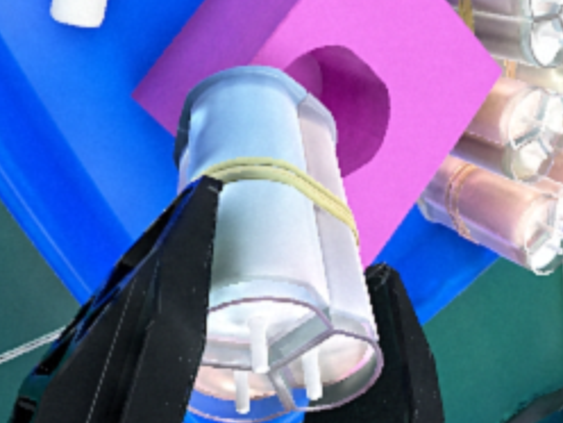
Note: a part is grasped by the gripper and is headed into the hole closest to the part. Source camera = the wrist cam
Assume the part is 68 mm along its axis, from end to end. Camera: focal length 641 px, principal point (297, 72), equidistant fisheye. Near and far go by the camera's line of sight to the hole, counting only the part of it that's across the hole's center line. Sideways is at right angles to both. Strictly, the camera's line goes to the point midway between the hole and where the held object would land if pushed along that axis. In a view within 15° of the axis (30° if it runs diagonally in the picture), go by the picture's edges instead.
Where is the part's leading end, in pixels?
(252, 139)

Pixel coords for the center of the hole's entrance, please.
(329, 119)

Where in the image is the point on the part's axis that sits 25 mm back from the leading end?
(257, 209)

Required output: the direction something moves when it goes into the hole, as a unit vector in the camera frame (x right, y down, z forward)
[-0.47, -0.18, 0.87]

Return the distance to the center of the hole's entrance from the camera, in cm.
16.8 cm

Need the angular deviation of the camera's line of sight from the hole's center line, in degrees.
34

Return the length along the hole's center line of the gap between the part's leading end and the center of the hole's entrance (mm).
9.4

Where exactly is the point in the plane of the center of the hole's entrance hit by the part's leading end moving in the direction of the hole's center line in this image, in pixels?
(237, 128)

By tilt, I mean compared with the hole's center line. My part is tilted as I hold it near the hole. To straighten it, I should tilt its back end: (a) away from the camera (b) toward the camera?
a

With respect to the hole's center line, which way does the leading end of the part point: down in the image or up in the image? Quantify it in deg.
26° up

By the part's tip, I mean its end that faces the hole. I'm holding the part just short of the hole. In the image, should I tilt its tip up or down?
Down

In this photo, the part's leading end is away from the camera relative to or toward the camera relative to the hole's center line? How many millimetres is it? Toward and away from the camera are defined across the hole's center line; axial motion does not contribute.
22.4 mm toward

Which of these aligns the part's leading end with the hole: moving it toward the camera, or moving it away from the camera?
Away
